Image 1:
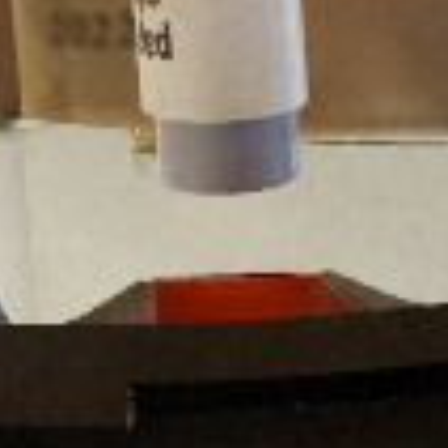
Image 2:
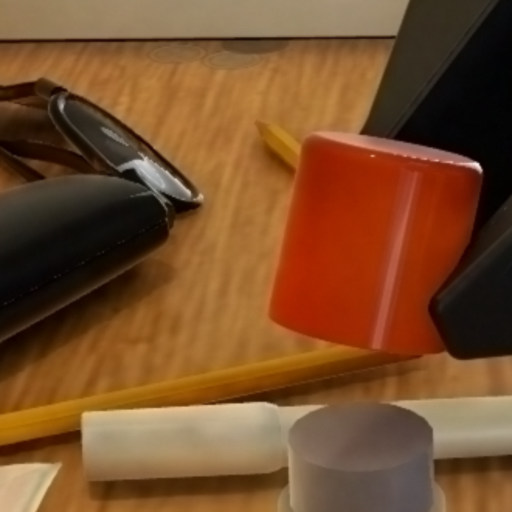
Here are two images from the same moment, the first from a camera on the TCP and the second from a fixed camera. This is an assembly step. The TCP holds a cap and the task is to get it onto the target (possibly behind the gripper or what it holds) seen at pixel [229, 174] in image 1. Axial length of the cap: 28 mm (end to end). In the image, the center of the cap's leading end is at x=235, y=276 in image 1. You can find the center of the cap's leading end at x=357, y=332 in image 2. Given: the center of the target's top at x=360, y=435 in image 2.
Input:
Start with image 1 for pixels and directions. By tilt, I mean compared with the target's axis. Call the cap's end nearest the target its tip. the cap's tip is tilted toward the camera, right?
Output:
no
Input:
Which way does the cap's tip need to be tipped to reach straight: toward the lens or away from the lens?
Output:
Toward the lens, by 20°.
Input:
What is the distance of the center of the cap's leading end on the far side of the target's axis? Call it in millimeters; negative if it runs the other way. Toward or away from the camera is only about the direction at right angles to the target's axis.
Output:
0
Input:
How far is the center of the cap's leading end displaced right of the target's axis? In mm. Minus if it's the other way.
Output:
0
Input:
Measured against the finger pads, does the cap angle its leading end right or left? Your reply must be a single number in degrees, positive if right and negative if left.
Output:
1
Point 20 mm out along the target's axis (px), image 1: x=236, y=292
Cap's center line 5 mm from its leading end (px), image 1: x=235, y=306
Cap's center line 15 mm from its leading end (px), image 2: x=376, y=231
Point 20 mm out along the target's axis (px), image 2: x=357, y=314
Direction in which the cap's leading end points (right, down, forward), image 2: [-0.17, 0.97, 0.17]
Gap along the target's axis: 17 mm
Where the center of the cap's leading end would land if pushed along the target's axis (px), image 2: x=359, y=435
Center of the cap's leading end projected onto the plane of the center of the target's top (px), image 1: x=229, y=174
